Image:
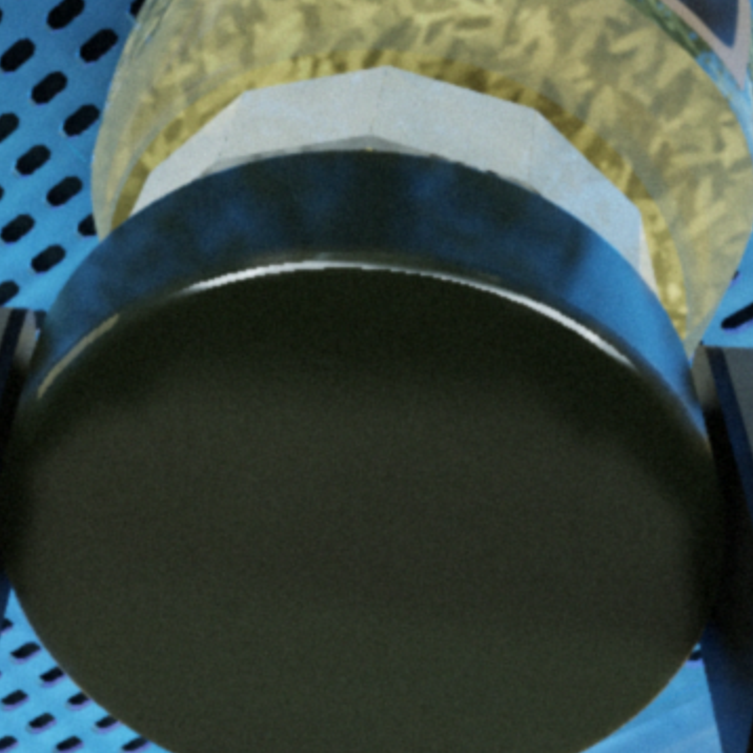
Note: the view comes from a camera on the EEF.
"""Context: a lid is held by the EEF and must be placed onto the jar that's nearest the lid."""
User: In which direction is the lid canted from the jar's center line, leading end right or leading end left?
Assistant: left
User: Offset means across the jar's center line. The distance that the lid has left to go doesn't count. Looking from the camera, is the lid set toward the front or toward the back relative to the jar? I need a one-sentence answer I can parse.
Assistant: It is set toward the back.
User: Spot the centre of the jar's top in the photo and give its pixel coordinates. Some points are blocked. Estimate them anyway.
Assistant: (367, 387)
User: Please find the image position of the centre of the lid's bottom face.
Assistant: (353, 430)
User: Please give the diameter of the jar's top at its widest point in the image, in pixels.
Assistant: 577 px
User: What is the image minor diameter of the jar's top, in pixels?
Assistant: 452 px
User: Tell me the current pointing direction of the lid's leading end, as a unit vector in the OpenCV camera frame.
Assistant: [0.12, -0.48, 0.87]
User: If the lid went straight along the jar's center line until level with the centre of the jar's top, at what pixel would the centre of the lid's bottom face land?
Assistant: (362, 390)
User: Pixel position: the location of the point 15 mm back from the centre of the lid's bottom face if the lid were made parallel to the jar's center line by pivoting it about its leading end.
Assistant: (331, 534)
